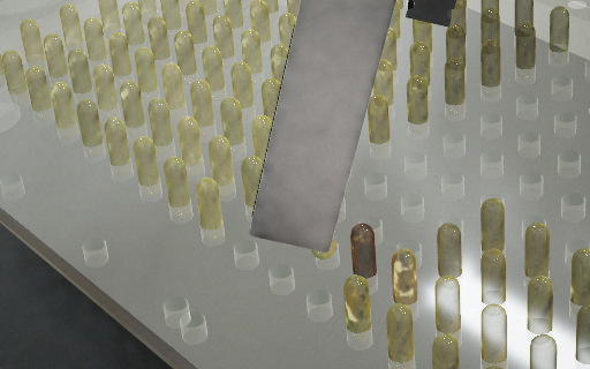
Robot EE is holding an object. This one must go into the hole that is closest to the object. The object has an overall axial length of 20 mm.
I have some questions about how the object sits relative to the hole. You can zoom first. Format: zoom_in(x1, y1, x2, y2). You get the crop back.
zoom_in(260, 230, 380, 350)
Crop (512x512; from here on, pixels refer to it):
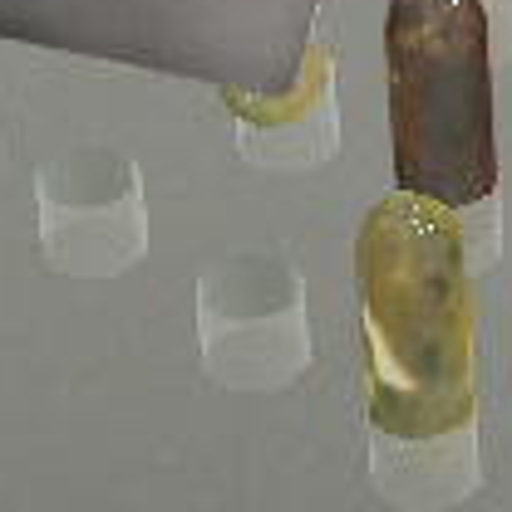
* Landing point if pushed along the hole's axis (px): [287, 293]
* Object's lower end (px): [272, 117]
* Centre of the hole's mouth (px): [249, 286]
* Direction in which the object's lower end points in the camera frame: [0.11, 0.83, 0.54]
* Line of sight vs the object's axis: 54 degrees
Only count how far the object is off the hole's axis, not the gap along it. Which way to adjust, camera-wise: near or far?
Far.
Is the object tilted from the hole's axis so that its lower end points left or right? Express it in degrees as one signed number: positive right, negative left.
2
